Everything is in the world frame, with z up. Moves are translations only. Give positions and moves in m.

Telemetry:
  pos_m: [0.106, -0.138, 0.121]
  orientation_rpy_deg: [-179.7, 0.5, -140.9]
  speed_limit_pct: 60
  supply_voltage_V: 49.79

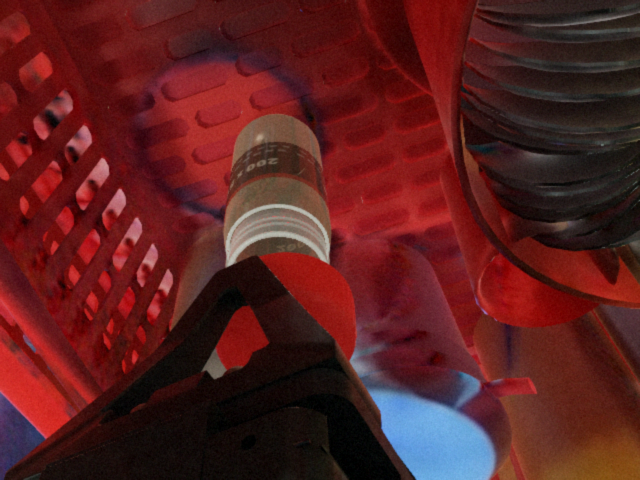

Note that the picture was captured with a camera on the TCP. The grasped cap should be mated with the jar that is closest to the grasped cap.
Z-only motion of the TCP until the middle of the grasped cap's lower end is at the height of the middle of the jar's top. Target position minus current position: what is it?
[0.000, 0.000, -0.017]
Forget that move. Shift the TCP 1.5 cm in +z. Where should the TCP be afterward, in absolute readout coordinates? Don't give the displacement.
[0.106, -0.138, 0.136]
